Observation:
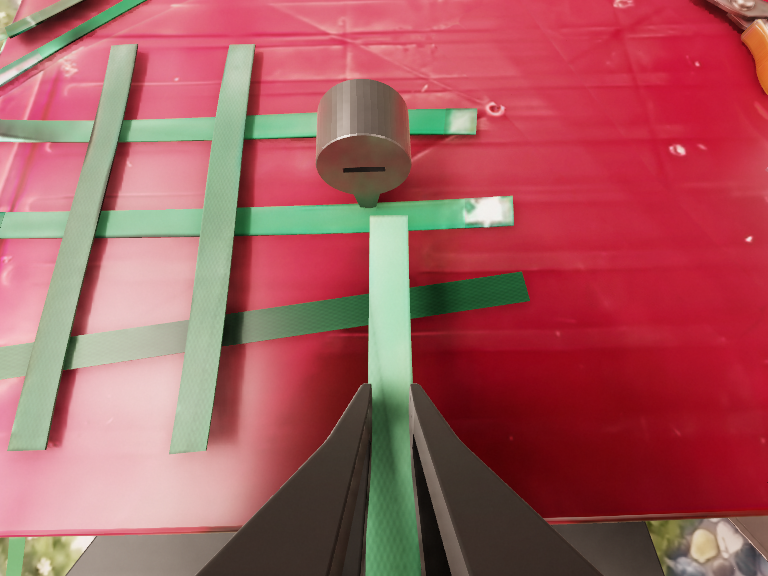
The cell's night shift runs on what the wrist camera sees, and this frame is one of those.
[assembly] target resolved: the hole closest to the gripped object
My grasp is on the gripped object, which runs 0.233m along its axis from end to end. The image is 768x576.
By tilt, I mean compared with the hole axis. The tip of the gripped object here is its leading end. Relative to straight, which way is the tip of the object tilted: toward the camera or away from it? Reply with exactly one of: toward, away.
away
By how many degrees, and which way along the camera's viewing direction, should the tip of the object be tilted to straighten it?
5° toward the camera
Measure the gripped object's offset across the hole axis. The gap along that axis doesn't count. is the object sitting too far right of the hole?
yes
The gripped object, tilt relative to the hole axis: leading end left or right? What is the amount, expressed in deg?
Right, 1°
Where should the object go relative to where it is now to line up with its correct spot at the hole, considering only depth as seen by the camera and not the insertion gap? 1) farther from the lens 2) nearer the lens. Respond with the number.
2
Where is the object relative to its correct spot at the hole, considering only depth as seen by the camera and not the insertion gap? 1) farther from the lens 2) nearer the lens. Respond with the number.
1
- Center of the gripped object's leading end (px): (388, 215)
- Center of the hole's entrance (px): (364, 169)
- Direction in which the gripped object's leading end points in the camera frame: [0.00, -0.93, 0.36]
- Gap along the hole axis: 0.0218 m
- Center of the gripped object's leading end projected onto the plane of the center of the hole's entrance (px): (387, 171)
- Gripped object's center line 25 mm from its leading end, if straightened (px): (390, 272)
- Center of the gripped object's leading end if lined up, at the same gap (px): (364, 214)
